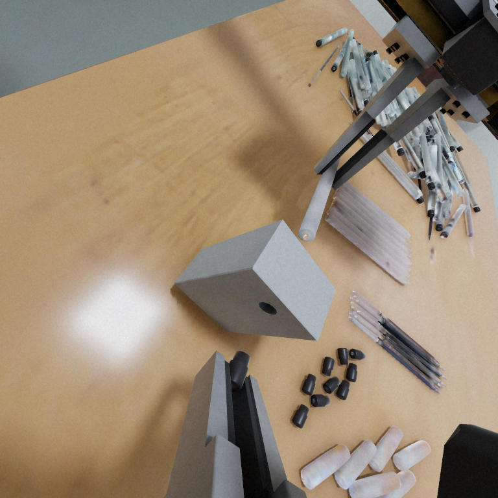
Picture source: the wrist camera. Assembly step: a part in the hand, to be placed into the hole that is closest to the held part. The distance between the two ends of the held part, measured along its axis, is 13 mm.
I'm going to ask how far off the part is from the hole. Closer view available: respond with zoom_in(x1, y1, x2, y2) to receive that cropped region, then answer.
zoom_in(170, 270, 320, 420)
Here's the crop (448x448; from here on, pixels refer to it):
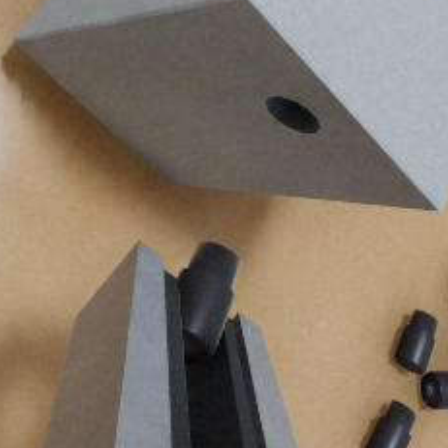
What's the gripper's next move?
Tilt the part's back end 5° left and 12° farther from the camera, pivoting on its leading end. Shift the part 1.8 mm farther from the camera. Then slide it straight in.
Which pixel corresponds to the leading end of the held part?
(218, 256)
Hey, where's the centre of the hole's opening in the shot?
(292, 115)
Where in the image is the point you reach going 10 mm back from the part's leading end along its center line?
(190, 325)
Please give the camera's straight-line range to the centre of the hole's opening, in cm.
12.4 cm
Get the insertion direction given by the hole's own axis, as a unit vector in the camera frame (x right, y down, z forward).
[0.46, -0.68, 0.56]
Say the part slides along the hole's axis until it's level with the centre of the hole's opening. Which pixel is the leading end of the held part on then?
(294, 110)
